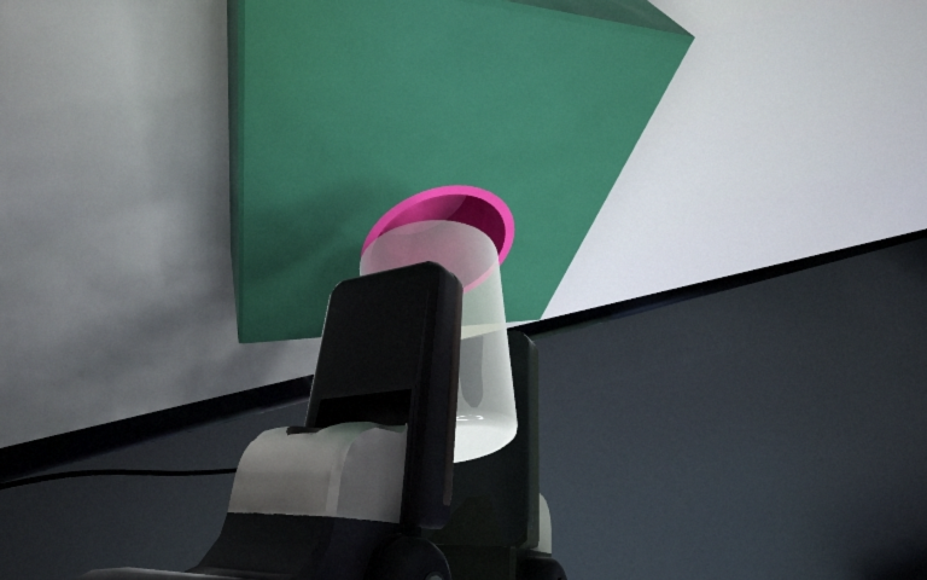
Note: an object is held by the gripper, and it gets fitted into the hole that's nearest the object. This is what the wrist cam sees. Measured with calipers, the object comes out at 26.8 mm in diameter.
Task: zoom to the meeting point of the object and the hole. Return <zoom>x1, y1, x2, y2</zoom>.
<zoom>270, 60, 610, 400</zoom>
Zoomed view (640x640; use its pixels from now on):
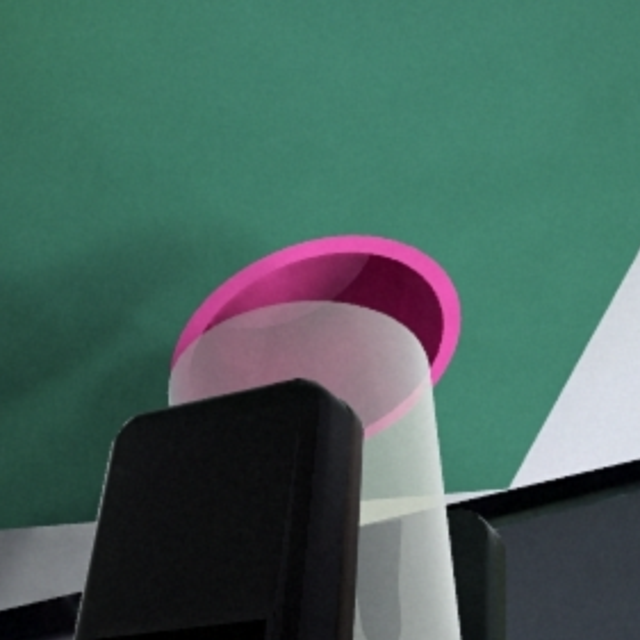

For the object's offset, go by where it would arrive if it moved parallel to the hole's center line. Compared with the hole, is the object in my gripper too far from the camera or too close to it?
It's too close to the camera.

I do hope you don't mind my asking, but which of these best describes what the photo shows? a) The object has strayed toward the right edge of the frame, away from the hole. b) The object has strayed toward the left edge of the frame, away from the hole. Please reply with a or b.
b
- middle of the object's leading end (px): [300, 385]
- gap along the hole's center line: 5 mm
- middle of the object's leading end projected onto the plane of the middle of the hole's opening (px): [286, 350]
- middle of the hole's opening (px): [320, 358]
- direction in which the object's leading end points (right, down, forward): [-0.13, -0.83, 0.54]

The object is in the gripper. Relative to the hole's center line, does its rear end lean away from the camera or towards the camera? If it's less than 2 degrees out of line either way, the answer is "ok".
away

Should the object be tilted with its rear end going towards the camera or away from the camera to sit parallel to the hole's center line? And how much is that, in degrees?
5 degrees towards
